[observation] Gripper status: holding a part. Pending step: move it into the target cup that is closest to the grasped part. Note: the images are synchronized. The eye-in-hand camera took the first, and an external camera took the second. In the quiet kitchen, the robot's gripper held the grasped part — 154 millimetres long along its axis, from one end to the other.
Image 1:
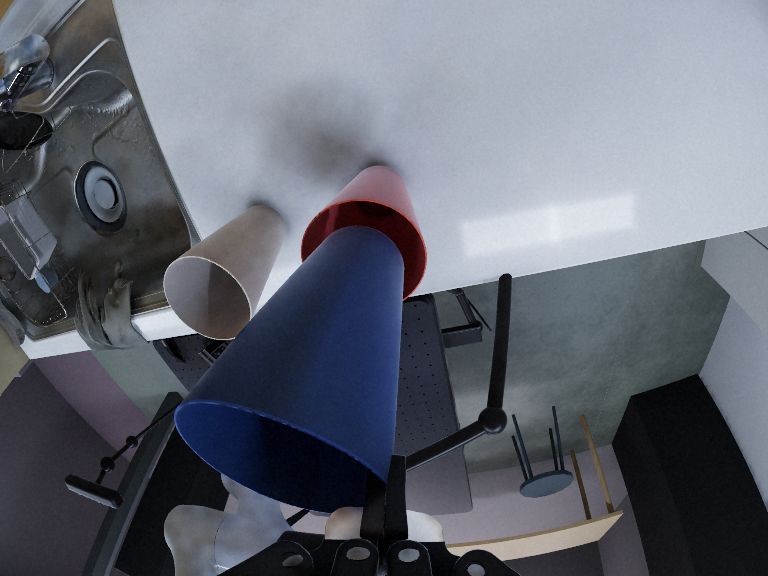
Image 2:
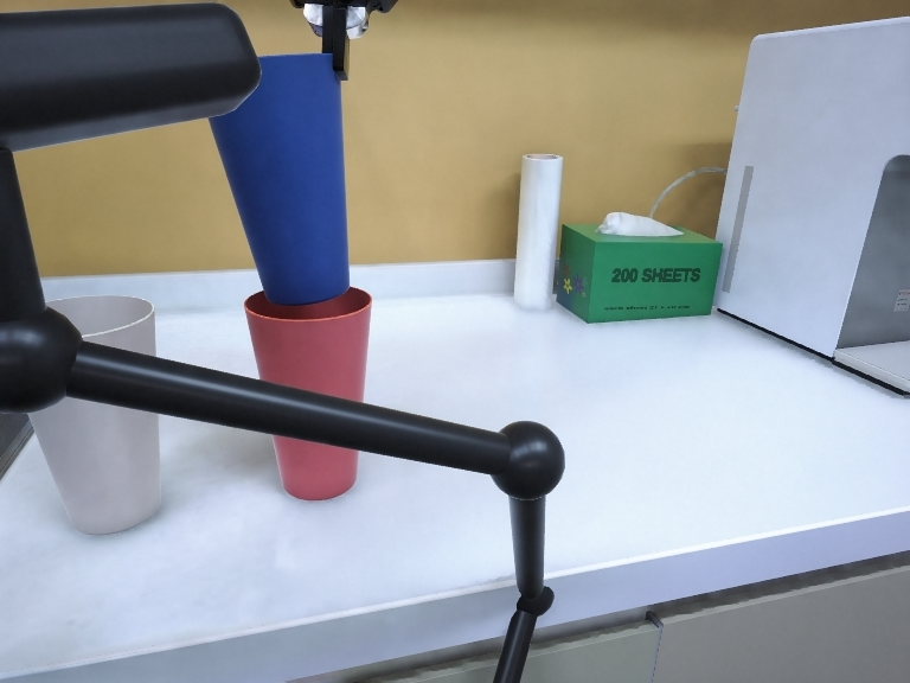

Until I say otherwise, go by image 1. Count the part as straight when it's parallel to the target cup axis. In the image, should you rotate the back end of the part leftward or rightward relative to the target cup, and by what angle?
Rightward, 5°
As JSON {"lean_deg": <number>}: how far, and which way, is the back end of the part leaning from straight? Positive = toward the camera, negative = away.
{"lean_deg": -3}
